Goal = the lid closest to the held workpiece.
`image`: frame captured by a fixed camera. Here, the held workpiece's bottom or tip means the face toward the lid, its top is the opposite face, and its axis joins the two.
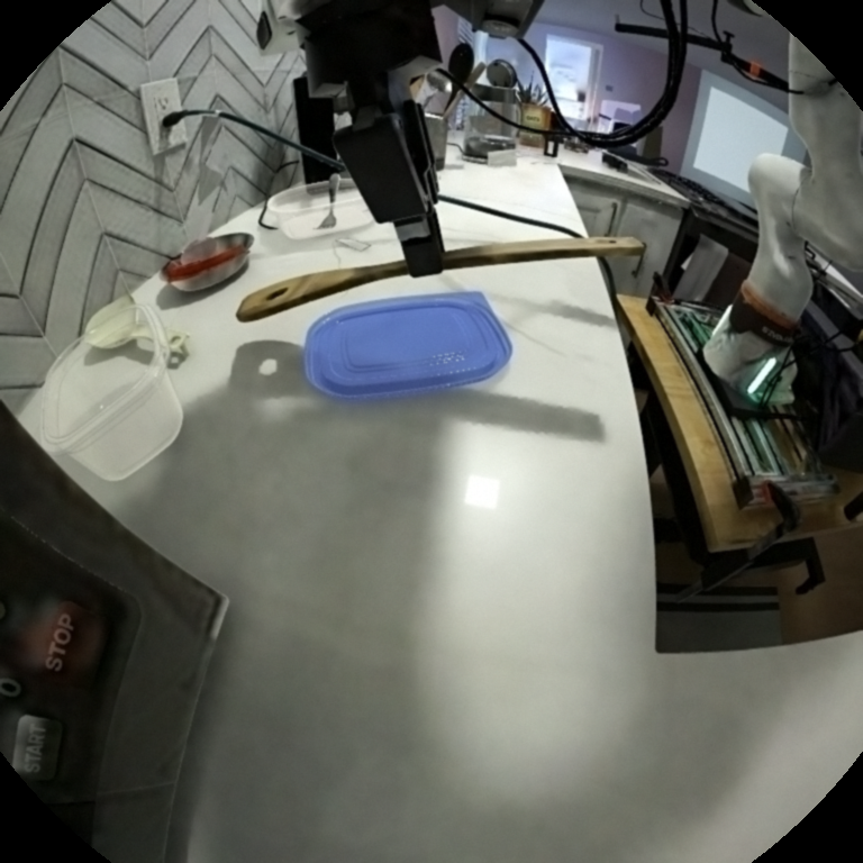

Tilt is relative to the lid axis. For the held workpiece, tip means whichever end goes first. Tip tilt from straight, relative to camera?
7.8° toward the camera.

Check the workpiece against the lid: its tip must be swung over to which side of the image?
Left

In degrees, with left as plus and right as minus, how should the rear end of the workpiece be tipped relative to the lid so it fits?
-12.4°

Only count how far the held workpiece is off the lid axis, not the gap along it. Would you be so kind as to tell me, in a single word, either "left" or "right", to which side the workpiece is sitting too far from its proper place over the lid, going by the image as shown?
right

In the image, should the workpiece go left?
Yes

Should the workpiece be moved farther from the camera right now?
Yes

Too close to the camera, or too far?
Too close.

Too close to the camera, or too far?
Too close.
